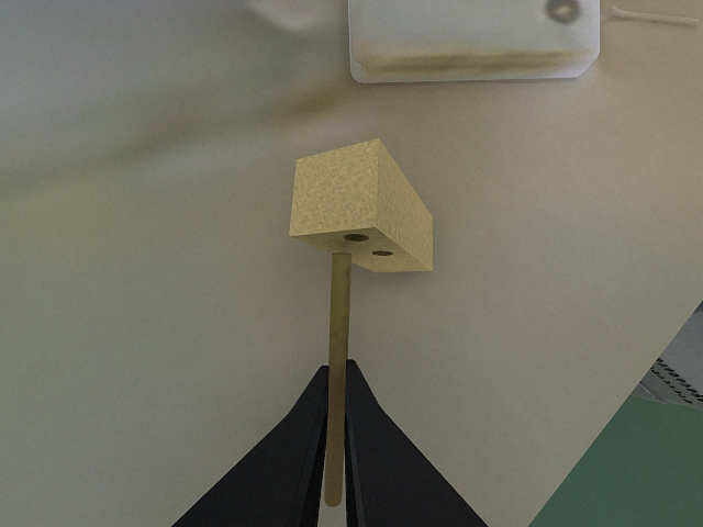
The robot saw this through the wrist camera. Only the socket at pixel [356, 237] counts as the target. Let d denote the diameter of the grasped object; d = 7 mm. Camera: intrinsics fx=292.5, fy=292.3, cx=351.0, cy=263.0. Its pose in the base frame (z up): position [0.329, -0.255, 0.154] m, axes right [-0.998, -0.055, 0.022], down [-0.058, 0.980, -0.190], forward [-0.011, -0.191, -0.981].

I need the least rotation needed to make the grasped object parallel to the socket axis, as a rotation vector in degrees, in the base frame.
[19, 0, -1]
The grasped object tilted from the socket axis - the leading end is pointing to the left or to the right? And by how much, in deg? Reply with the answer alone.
1° left
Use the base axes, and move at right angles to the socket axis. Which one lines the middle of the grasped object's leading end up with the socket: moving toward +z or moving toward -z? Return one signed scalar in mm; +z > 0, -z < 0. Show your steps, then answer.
Move to the right ≈ 4.4 mm, along [-1.00, 0.00, 0.00]
Move further from the camera ≈ -8.7 mm, along [0.00, 0.00, -1.00]
z: 4.4 × 0.0 + -8.7 × -1.0 = 8.7 mm
=> 8.7
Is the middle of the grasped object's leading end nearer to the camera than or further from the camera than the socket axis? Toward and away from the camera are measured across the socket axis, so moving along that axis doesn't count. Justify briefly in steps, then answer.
Leading end at [342, 253], socket at [356, 237]
Gap along the axis ≈ 3.4 mm
Pushed straight in, it lands at [342, 244]
Its miss has a component of 7.0 px further from the camera
Scale that way ≈ 0.8 px/mm
Offset = 7.0 / 0.8 = 8.8 mm
=> further
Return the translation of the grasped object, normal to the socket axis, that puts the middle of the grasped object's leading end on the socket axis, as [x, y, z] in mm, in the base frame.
[-4.4, 0.0, 8.7]
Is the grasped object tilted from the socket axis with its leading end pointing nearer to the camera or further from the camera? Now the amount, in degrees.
19° nearer
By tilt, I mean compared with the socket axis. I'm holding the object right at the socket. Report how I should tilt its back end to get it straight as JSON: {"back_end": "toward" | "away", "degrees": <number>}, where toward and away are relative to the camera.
{"back_end": "toward", "degrees": 19}
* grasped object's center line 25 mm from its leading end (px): [339, 323]
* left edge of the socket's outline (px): [343, 237]
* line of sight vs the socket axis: 74°
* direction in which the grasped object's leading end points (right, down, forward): [0.04, -0.99, -0.14]
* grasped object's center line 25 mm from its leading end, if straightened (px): [337, 327]
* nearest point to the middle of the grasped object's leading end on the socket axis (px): [355, 248]
